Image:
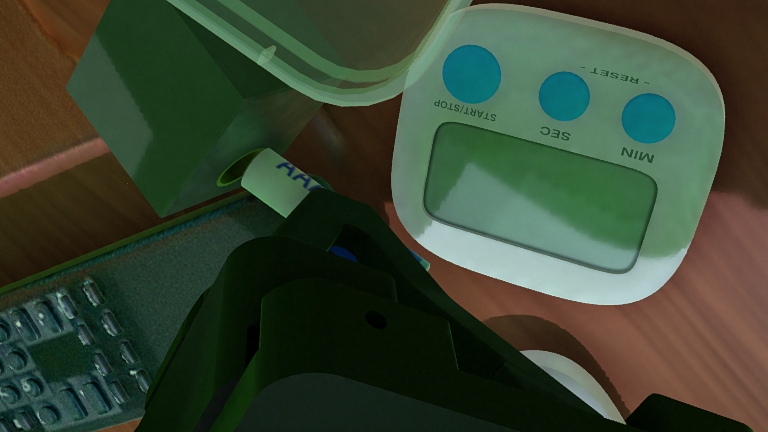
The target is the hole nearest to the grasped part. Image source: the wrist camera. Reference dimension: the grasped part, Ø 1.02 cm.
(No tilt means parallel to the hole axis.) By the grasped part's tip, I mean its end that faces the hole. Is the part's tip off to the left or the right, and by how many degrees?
The left, 16°

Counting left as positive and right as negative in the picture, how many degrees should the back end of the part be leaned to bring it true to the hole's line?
16°

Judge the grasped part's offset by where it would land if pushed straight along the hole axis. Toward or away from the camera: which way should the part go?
Away from the camera

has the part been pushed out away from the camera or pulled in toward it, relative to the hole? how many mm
pulled in toward the camera, 2 mm

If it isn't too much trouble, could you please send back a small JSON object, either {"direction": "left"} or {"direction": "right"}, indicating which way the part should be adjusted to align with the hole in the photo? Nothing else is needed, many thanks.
{"direction": "left"}

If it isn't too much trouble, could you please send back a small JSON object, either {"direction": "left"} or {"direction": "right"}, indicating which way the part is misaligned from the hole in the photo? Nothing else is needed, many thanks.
{"direction": "right"}
